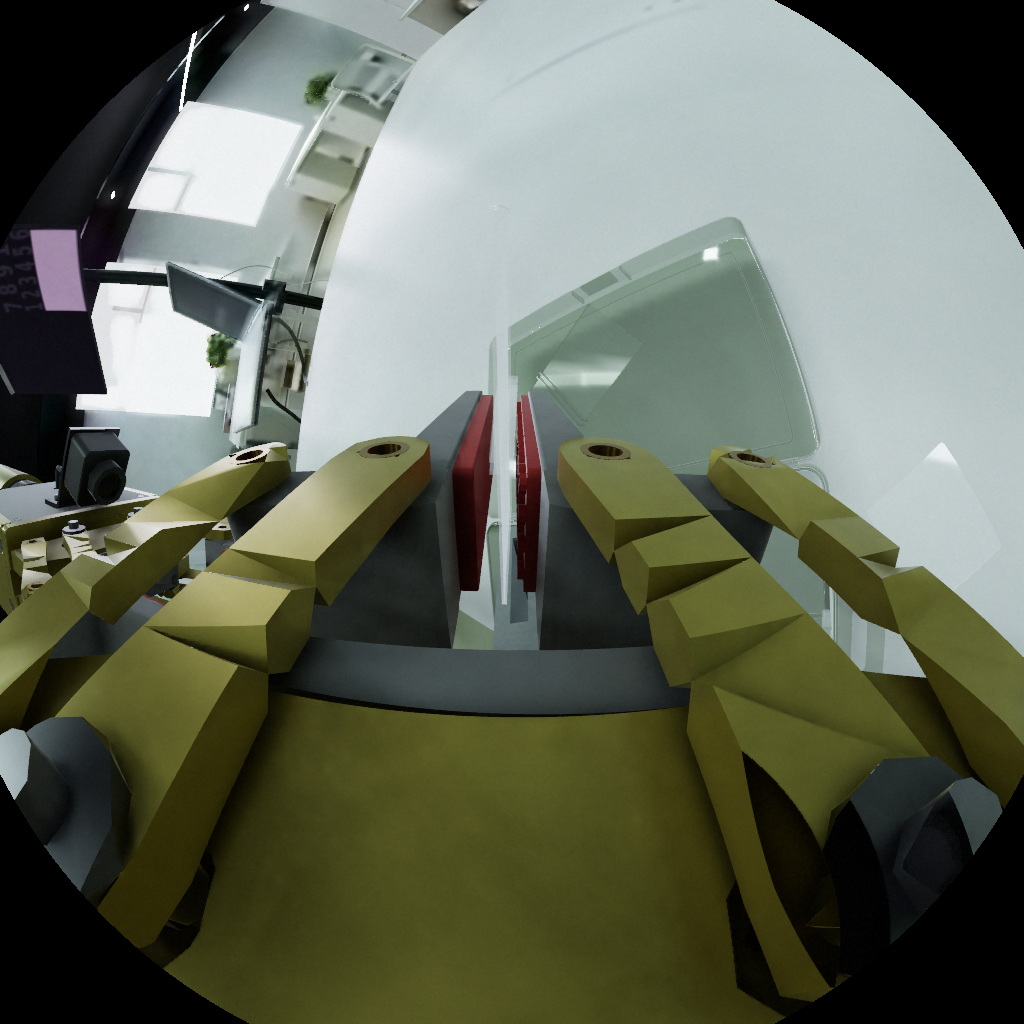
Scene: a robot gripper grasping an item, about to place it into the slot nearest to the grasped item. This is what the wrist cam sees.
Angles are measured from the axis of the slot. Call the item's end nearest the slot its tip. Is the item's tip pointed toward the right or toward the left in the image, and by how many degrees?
Toward the left, 9°

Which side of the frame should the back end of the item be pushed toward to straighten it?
Left

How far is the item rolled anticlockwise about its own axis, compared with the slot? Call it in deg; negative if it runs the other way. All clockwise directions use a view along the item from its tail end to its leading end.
-3

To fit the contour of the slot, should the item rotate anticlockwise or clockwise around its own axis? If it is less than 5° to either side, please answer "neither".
neither

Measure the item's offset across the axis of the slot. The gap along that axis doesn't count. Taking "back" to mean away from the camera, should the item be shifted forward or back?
forward

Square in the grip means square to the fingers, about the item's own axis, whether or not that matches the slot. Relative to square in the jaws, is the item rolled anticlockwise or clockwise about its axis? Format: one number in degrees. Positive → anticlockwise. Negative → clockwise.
-1

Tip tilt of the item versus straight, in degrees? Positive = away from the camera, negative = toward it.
+17°

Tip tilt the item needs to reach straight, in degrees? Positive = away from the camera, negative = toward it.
-17°

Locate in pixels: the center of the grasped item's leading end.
(507, 551)

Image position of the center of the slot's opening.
(519, 573)

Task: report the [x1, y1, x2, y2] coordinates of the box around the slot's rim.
[510, 535, 528, 623]

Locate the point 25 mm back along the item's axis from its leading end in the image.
(506, 499)

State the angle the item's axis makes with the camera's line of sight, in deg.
42

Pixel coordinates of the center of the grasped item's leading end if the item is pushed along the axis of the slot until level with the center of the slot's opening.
(512, 570)

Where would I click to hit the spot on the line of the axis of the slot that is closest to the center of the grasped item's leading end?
(514, 554)

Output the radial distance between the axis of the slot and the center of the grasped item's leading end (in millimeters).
3.6
